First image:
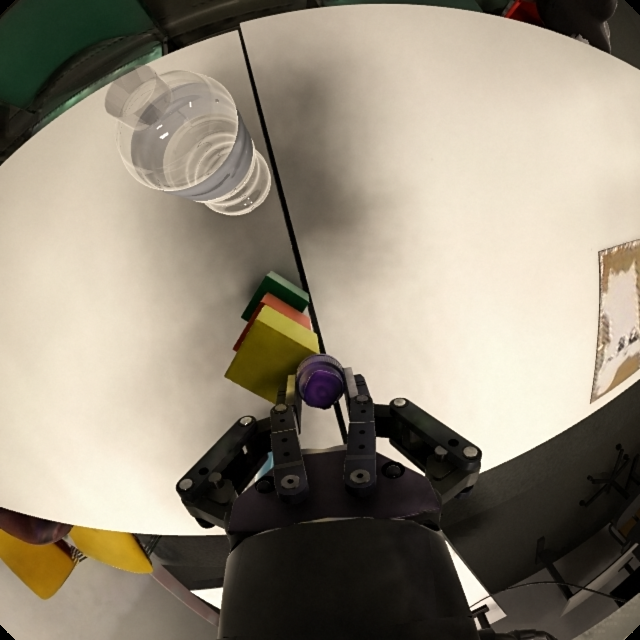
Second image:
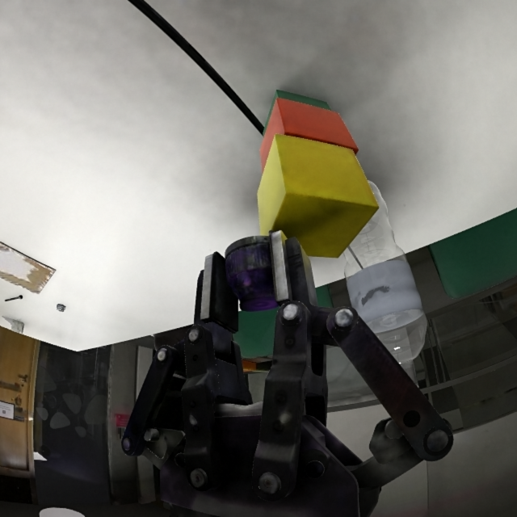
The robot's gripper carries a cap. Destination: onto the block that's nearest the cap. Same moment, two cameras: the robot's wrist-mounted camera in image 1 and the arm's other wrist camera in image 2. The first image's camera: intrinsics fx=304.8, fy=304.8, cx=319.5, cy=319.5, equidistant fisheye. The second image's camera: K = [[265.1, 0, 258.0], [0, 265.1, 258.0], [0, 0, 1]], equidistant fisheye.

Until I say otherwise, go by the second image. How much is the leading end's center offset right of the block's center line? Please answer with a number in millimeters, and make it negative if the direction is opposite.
-34
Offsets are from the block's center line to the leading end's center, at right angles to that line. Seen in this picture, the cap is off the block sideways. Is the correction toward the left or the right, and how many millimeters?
Toward the right, 34 mm
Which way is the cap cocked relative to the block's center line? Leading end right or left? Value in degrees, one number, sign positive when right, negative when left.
-2
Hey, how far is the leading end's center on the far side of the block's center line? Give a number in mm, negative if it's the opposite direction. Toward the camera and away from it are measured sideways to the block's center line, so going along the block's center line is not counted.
1
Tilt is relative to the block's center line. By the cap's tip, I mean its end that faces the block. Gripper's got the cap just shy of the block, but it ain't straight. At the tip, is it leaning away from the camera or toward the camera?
Toward
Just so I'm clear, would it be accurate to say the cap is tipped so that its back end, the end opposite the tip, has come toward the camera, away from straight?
No
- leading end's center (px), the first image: (320,376)
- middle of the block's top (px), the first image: (270,366)
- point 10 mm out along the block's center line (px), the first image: (268,372)
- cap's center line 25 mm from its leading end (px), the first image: (321,390)
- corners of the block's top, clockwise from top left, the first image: (255,318), (320,355), (284,410), (223,377)
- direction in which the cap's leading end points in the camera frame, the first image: [-0.02, -0.16, 0.99]
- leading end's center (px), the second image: (255,251)
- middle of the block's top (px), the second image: (318,232)
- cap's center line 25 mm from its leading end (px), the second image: (260,297)
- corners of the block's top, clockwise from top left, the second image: (286,192), (380,207), (338,259), (261,254)
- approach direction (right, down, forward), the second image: [-0.06, -0.86, 0.51]
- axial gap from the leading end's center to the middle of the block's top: 6 mm
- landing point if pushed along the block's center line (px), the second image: (254,242)
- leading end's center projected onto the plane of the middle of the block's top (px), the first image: (319,372)
